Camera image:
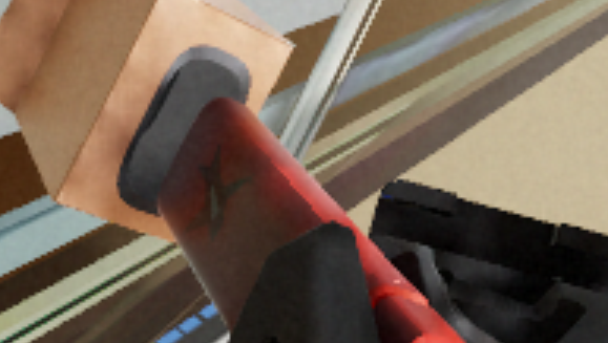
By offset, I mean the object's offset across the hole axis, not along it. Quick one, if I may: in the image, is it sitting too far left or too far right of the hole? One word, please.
right
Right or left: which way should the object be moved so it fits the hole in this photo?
left
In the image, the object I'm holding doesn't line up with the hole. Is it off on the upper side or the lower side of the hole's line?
lower
